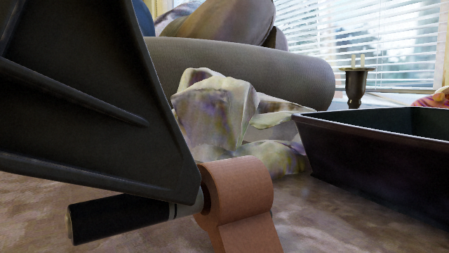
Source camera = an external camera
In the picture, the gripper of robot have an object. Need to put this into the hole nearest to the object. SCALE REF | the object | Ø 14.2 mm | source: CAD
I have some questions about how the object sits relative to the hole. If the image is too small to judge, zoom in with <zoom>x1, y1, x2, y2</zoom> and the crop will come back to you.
<zoom>60, 63, 250, 253</zoom>
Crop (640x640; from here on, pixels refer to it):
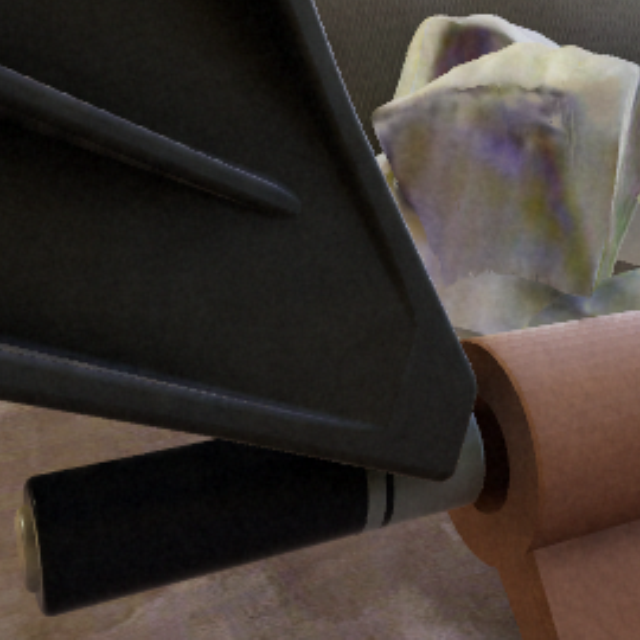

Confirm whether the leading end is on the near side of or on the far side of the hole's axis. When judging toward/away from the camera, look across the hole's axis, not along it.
near side

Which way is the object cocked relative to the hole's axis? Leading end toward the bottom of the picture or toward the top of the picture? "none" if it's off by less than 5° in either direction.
none

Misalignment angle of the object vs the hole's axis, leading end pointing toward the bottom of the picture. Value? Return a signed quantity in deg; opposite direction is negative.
-1
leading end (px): [467, 445]
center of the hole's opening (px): [478, 453]
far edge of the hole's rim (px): [453, 459]
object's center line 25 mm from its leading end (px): [272, 491]
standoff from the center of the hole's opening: 2.4 mm
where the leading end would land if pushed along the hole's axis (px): [484, 441]
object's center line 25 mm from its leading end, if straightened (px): [271, 489]
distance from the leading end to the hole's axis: 2.6 mm
